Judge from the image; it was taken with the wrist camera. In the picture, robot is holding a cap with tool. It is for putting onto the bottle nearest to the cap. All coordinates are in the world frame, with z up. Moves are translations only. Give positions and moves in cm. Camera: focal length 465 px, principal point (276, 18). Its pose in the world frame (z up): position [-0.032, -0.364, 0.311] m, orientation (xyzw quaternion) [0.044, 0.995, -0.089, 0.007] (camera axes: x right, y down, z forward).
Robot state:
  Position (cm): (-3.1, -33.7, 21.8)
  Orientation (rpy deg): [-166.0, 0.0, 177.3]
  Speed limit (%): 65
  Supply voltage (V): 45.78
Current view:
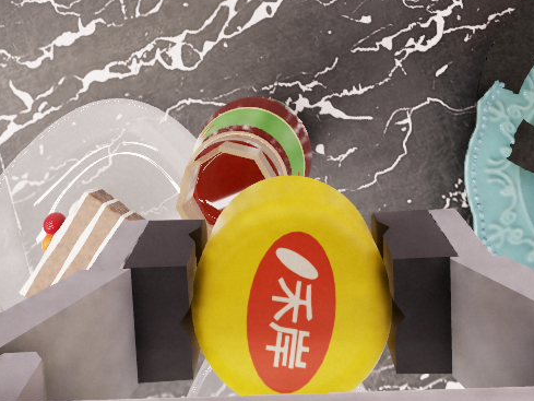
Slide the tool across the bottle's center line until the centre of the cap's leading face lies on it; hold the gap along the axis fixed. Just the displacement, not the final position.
(1.5, -0.7, 0.0)
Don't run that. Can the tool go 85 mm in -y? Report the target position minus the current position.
(0.0, -8.5, 0.0)
